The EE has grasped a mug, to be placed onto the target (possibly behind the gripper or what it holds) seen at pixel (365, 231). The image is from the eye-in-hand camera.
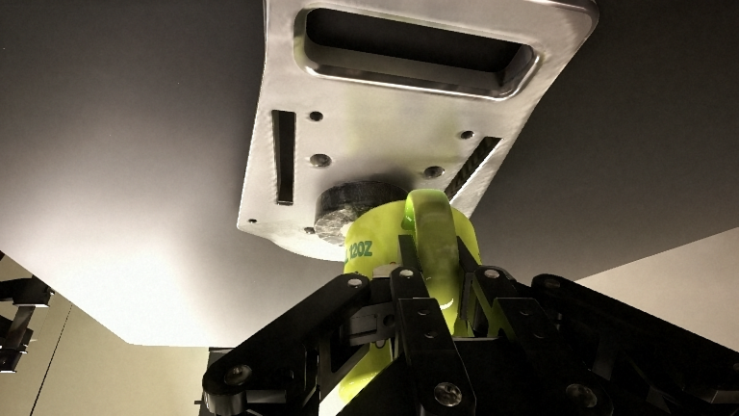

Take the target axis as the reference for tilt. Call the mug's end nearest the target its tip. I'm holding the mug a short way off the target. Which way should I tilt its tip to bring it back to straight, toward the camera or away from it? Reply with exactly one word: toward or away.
toward

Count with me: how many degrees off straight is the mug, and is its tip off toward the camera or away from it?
14 degrees, away from the camera.

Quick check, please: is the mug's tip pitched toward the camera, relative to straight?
No

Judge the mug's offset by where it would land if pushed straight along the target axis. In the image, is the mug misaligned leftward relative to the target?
No

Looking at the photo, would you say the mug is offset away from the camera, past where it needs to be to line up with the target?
No

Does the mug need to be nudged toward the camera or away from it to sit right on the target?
Away from it

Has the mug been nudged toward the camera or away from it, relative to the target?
Toward it
